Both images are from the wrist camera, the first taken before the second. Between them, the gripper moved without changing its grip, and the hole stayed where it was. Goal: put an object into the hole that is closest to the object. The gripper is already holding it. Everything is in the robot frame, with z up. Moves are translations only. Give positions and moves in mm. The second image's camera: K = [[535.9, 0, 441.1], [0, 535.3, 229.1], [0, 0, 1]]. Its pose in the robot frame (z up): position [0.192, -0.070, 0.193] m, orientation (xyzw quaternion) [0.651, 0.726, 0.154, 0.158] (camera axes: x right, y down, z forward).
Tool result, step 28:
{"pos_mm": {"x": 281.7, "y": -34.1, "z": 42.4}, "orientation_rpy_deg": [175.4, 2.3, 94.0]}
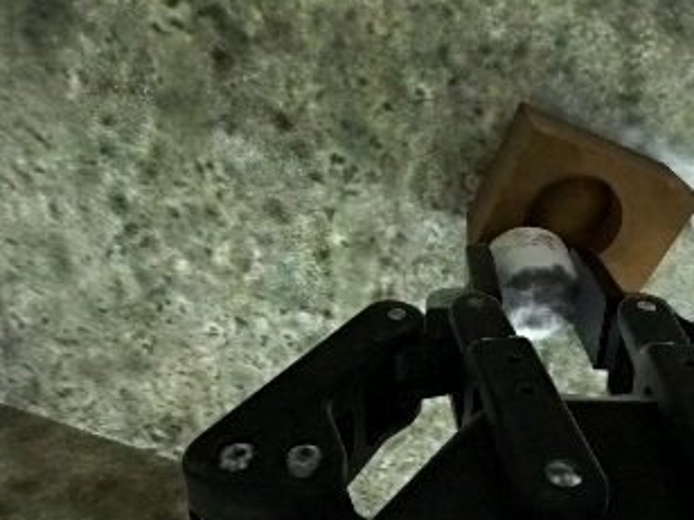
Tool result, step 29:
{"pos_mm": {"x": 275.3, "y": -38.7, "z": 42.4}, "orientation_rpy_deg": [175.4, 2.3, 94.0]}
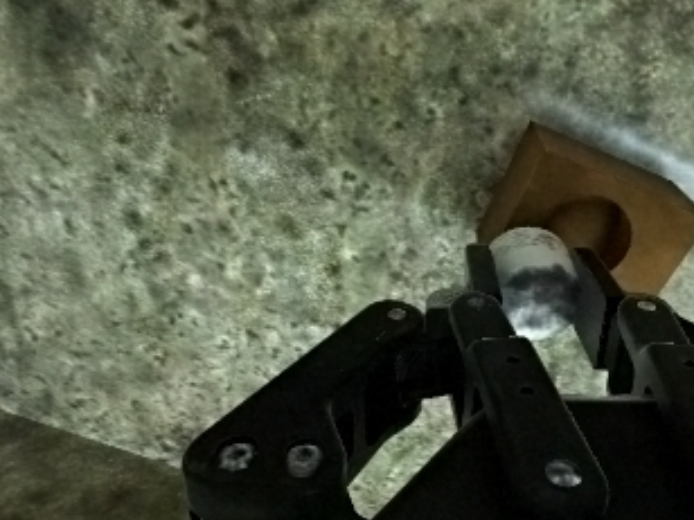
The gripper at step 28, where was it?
{"x": 281.7, "y": -34.1, "z": 42.4}
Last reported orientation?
[175.4, 2.3, 94.0]
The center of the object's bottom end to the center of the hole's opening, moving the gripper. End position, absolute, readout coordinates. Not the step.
{"x": 265.7, "y": -21.0, "z": 38.8}
